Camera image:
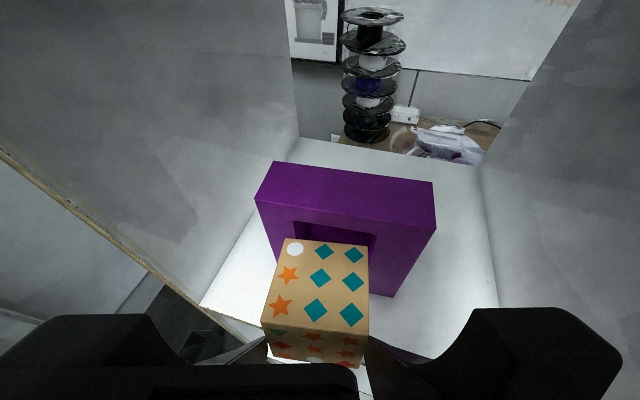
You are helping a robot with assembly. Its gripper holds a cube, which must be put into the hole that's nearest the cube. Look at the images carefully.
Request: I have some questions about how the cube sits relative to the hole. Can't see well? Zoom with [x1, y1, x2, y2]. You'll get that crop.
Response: [230, 190, 430, 390]
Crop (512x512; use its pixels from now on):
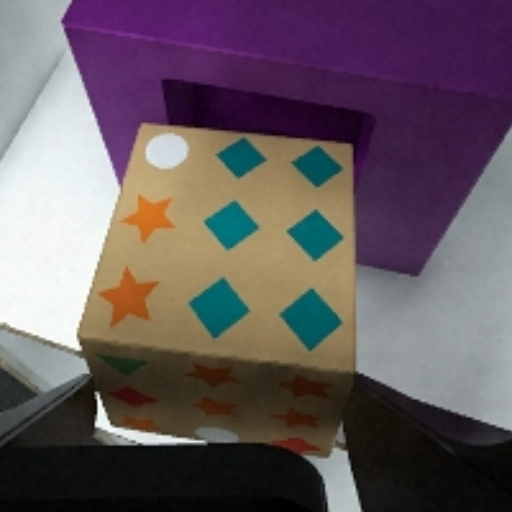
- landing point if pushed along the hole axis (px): (254, 146)
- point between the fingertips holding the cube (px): (213, 388)
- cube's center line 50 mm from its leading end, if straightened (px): (203, 375)
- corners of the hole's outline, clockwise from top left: (159, 76), (378, 114), (350, 209), (178, 175)
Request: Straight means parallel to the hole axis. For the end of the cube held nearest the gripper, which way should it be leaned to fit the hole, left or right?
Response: left
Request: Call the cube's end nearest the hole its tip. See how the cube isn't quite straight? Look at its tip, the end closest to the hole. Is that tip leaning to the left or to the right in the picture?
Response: Left
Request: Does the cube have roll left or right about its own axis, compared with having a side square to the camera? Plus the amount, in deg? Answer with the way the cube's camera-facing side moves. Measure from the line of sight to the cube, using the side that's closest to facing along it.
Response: left, 3.6°
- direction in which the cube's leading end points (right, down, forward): [0.13, -0.65, 0.75]
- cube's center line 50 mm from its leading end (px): (220, 369)
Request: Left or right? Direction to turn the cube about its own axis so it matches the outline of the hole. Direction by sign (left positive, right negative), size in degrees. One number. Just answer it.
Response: -0.4
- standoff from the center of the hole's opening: 15.3 mm
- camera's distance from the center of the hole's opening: 20.1 cm
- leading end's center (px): (244, 190)
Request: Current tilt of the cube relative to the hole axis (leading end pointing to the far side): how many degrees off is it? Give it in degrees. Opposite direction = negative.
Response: 9.5
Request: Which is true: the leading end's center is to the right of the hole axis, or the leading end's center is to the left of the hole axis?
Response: left
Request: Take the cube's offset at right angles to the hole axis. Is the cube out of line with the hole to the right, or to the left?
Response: left
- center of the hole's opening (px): (263, 149)
